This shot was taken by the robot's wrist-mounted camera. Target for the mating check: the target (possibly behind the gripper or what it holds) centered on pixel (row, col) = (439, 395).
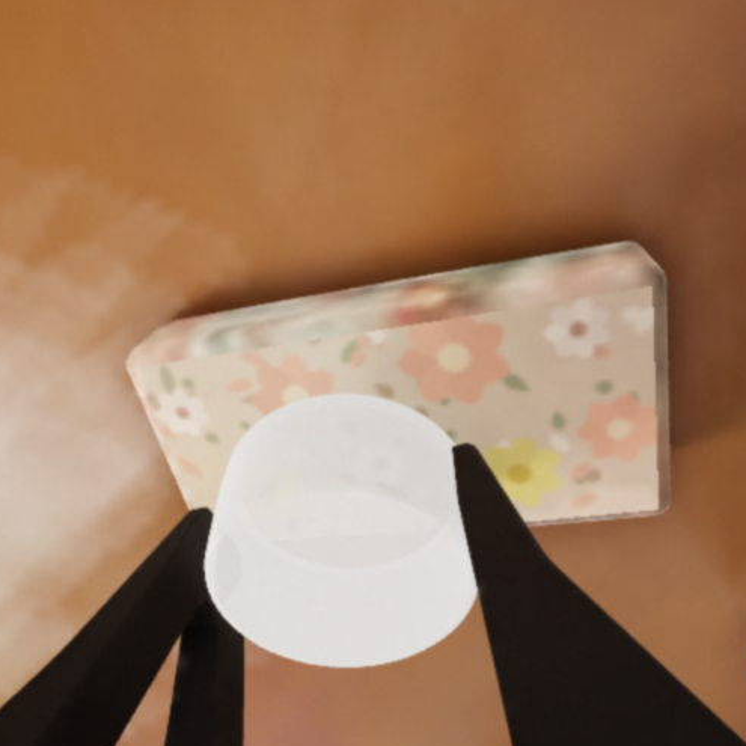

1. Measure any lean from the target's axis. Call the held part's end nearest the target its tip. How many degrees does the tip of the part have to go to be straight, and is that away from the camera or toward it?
3°, away from the camera
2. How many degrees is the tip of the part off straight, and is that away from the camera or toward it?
3°, toward the camera
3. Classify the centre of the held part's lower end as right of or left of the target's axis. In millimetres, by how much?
6.4 mm left
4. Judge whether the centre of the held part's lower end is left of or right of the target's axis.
Left
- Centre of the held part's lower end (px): (348, 493)
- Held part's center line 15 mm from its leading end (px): (344, 557)
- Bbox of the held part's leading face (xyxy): [226, 392, 469, 576]
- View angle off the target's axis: 33°
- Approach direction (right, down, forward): [0.14, -0.46, 0.88]
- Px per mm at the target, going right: 4.9
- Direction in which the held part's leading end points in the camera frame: [0.01, -0.53, 0.85]
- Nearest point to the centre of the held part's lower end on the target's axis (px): (384, 497)
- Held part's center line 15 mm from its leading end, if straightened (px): (331, 552)
